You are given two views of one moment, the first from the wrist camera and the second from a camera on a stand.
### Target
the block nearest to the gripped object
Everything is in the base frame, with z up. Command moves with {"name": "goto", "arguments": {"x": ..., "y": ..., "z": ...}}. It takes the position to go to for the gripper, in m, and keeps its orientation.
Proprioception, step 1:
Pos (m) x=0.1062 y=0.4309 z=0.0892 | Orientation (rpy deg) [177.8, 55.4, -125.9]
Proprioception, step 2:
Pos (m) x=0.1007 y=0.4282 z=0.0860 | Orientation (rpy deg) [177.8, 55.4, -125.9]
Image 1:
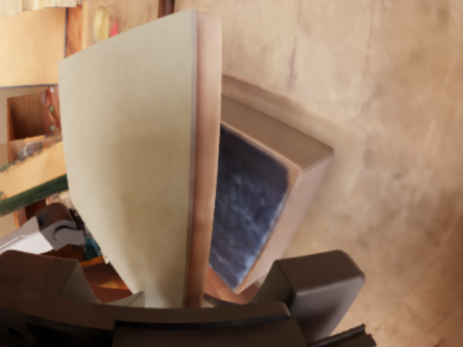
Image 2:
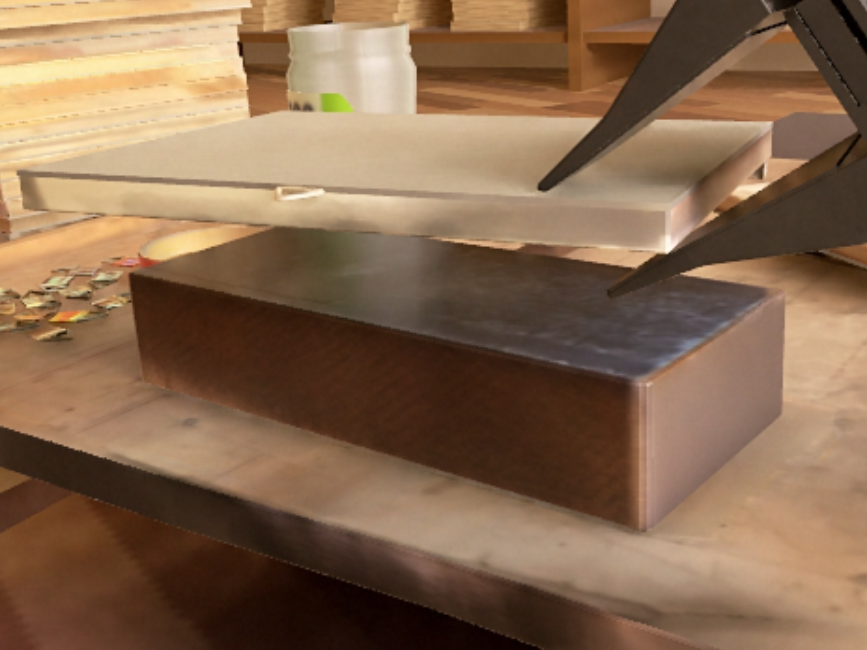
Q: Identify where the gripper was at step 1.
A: x=0.1062 y=0.4309 z=0.0892

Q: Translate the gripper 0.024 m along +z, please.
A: {"name": "goto", "arguments": {"x": 0.1007, "y": 0.4282, "z": 0.1100}}

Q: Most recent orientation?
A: [177.8, 55.4, -125.9]
